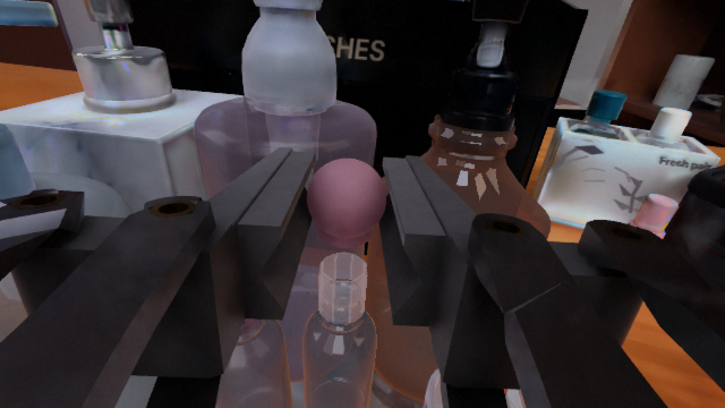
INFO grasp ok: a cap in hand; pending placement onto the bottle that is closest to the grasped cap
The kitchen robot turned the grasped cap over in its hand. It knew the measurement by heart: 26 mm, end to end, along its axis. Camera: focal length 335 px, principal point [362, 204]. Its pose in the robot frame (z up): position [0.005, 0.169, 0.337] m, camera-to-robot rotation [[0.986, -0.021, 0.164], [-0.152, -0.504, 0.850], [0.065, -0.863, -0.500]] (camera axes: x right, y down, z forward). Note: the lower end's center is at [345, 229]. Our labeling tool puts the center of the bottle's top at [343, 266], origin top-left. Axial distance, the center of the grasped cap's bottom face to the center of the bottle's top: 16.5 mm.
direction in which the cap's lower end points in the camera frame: [-0.08, 0.82, 0.56]
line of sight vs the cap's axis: 51 deg
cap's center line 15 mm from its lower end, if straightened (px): [346, 191]
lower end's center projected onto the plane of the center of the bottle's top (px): [343, 266]
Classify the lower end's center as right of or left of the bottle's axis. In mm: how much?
0 mm
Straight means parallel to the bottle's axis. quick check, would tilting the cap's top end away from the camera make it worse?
no
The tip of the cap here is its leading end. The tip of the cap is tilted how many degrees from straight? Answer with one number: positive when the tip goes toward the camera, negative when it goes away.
-4°
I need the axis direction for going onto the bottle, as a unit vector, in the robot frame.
[0.00, 0.00, -1.00]
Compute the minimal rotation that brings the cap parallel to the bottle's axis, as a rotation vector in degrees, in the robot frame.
[-4, 0, 0]
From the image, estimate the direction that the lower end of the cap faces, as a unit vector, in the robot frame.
[0.00, 0.08, -1.00]
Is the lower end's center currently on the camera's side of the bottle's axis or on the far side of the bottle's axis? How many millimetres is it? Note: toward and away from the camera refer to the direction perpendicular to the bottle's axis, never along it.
0 mm
